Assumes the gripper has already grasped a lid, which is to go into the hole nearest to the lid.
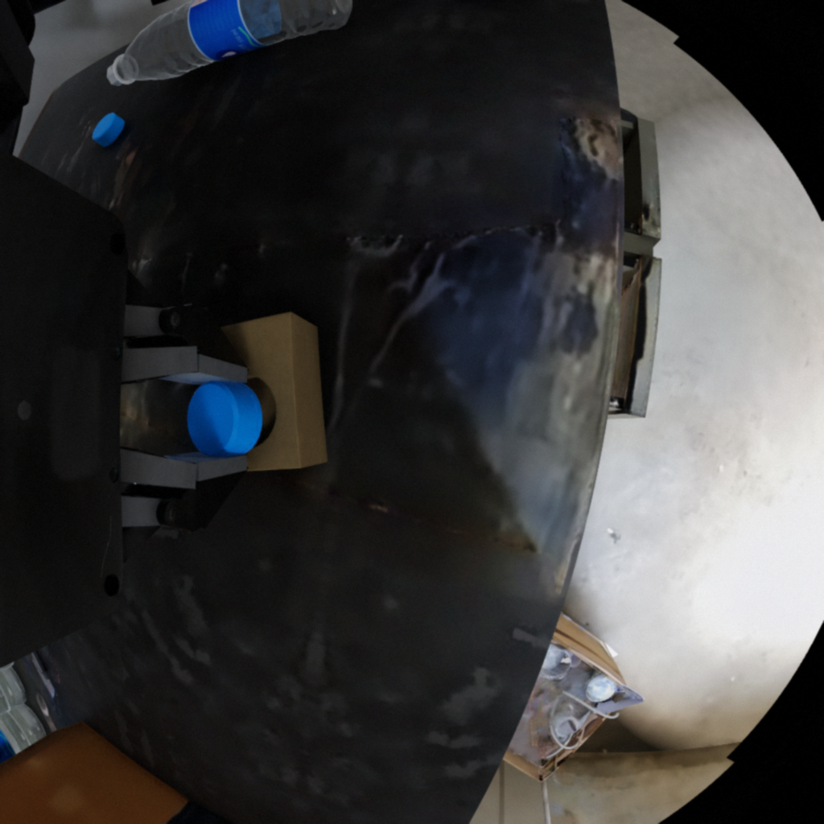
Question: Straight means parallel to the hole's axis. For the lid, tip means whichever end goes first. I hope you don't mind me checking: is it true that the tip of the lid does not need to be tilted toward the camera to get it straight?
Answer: Yes
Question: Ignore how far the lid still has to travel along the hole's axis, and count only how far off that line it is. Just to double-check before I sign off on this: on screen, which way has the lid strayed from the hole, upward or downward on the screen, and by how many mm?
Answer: Downward, 3 mm
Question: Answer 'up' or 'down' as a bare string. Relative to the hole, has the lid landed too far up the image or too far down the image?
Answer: down
